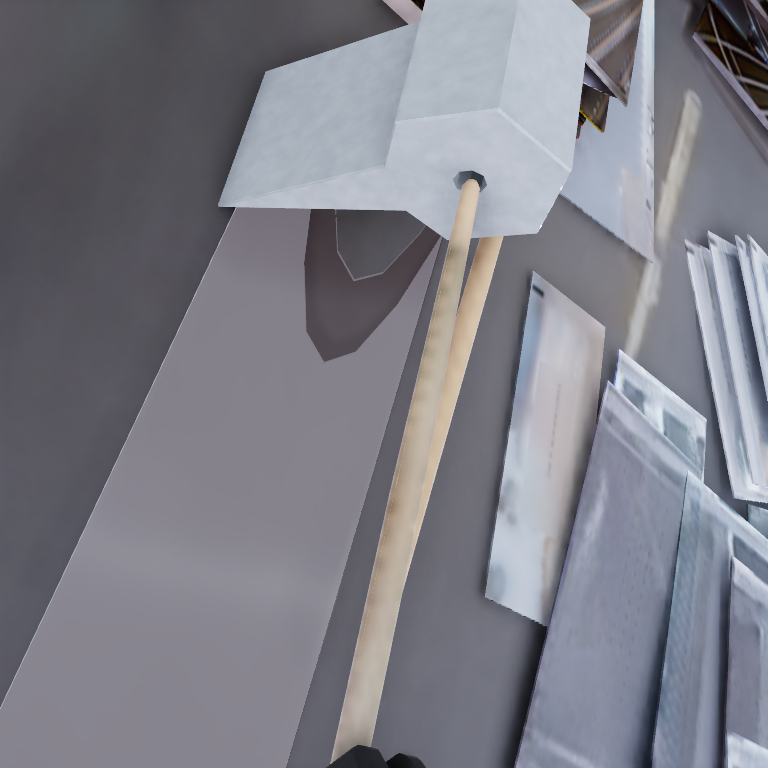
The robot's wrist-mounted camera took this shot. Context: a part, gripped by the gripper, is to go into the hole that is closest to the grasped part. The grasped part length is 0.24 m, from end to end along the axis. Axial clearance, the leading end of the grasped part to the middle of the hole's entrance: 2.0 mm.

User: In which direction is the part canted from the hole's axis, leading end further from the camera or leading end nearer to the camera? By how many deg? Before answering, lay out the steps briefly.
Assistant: Leading end at x=472, y=182
50 mm back along its center line: x=417, y=439
If it were straight, that would be at x=426, y=425
The difference has a component of 17.8 px further from the camera
At about 2.69 px/mm, that's 17.8 / 2.69 = 6.6 mm
Its tail end leans asin(6.6 / 50) = 8° that way, so its leading end points nearer to the camera
Final answer: 8° nearer
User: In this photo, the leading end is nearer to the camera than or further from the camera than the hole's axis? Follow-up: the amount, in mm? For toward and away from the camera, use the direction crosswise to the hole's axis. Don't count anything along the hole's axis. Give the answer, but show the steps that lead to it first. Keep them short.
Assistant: Leading end at x=472, y=182, hole at x=470, y=182
Gap along the axis ≈ 2.0 mm
Pushed straight in, it lands at x=473, y=173
Its miss has a component of 8.9 px nearer to the camera
Scale that way ≈ 3.71 px/mm
Offset = 8.9 / 3.71 = 2.4 mm
Final answer: 2.4 mm nearer
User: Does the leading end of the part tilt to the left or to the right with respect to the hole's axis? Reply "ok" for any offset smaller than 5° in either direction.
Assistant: ok
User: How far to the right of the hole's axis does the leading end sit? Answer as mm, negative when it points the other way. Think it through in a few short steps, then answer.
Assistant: Leading end at x=472, y=182, hole at x=470, y=182
Gap along the axis ≈ 2.0 mm
Pushed straight in, it lands at x=473, y=173
Its miss has a component of 2.2 px to the right
Scale that way ≈ 5.44 px/mm
Offset = 2.2 / 5.44 = 0.4 mm
Final answer: 0.4
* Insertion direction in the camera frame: [0.19, -0.86, 0.47]
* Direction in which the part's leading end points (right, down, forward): [0.21, -0.91, 0.35]
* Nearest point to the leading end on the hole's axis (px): x=468, y=190
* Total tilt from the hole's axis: 8°
